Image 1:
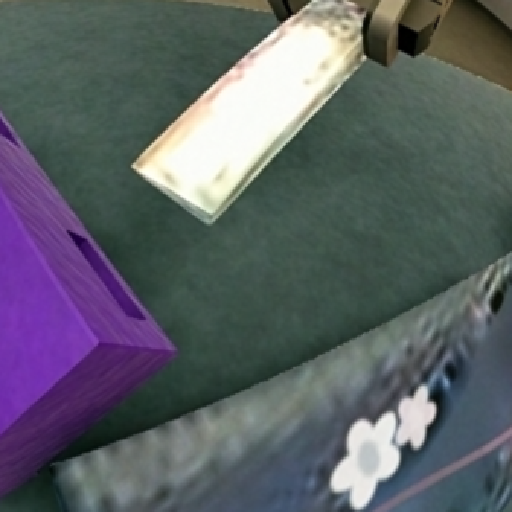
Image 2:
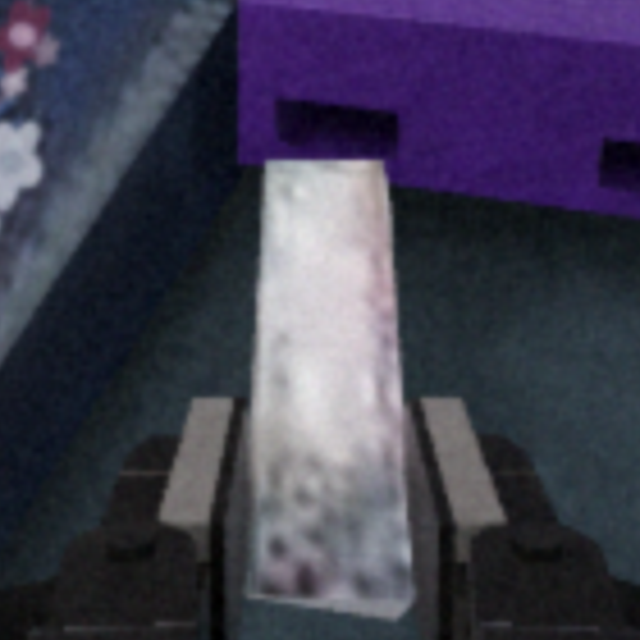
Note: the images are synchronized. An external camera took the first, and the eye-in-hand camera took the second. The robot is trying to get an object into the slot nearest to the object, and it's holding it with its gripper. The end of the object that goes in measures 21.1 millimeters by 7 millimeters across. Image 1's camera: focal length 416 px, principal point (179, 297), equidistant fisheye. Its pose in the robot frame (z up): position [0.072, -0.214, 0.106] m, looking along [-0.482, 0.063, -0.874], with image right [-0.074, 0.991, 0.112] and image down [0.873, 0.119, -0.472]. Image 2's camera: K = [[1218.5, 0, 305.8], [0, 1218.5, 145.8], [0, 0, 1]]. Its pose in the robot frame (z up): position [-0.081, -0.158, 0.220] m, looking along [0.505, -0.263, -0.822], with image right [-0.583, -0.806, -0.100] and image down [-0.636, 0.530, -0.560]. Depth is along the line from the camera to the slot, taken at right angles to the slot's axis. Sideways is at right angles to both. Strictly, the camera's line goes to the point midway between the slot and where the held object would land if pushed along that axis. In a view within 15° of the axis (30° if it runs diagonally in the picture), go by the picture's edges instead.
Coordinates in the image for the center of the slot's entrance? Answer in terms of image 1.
(104, 273)
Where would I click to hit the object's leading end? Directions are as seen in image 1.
(170, 198)
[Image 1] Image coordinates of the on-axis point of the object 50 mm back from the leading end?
(304, 61)
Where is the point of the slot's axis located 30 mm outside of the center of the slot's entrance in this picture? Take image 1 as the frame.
(221, 168)
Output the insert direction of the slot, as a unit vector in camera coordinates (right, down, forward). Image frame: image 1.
[-0.74, 0.66, 0.13]
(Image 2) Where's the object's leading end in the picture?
(325, 176)
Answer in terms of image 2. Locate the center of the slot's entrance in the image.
(336, 128)
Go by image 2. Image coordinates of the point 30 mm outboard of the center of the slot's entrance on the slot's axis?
(295, 203)
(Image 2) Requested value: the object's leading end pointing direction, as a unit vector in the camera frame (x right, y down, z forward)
[0.01, -0.63, 0.78]
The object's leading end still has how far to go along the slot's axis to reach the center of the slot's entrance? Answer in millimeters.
19 mm
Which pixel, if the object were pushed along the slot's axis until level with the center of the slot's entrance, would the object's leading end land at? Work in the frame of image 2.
(349, 130)
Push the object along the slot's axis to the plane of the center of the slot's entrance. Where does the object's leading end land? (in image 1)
(98, 265)
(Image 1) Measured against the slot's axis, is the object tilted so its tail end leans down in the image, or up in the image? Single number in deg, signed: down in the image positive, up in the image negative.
-5.3
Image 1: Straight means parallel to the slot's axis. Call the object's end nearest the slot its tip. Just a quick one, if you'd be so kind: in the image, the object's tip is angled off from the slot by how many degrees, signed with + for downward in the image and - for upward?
+5.3°
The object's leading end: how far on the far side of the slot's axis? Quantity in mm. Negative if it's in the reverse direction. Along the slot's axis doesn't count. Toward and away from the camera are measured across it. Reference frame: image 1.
1
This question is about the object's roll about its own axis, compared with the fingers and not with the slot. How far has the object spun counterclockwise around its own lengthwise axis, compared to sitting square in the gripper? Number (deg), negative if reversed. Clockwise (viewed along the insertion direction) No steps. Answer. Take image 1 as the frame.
0.8
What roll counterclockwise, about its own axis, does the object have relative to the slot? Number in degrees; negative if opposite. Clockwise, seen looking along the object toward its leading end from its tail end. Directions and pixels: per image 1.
0.7
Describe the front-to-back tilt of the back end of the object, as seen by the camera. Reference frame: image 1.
Leaning away from the camera
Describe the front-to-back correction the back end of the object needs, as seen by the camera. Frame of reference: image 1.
Leaning toward the camera
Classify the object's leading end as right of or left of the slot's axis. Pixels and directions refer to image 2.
right
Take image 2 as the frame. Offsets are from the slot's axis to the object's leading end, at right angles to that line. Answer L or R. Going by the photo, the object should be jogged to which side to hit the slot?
L
